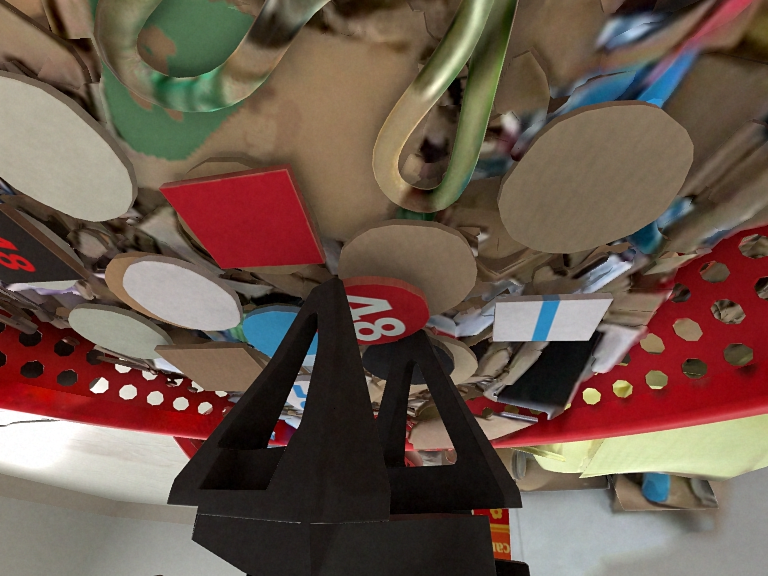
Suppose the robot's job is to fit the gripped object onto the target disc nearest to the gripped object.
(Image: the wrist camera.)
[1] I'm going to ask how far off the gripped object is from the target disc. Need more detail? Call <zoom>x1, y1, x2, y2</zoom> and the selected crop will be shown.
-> <zoom>170, 80, 570, 480</zoom>
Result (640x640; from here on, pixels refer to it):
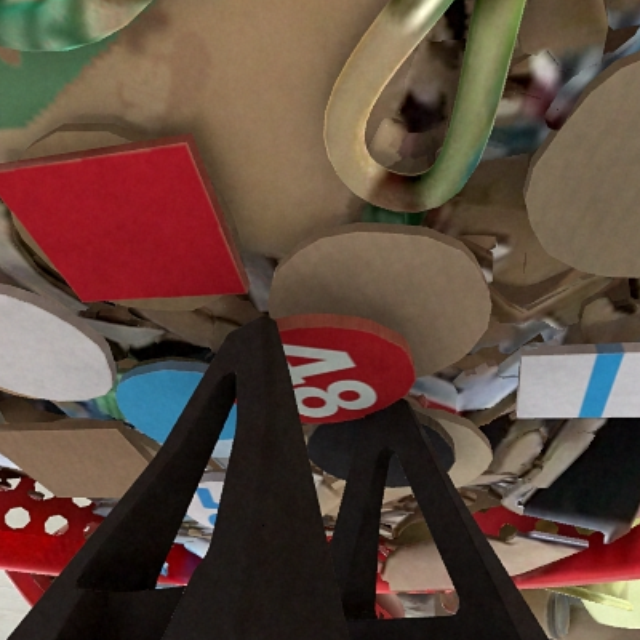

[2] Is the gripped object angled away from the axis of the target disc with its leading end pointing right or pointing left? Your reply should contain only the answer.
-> Left

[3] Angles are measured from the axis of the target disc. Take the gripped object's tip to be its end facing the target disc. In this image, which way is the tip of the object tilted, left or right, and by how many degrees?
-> Left, 7 degrees

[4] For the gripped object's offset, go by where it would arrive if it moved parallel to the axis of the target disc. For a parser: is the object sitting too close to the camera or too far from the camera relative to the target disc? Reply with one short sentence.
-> It is too far from the camera.

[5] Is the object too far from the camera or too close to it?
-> Too far from the camera, by 15.6 mm.

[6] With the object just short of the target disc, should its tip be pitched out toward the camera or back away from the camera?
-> Back away from the camera

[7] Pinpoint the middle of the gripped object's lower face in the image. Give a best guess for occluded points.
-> (315, 369)

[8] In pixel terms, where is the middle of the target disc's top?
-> (378, 318)

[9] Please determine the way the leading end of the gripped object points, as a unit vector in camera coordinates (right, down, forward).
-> [-0.02, -0.83, 0.56]

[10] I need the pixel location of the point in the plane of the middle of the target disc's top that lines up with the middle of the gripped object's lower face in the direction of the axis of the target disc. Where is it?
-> (319, 348)
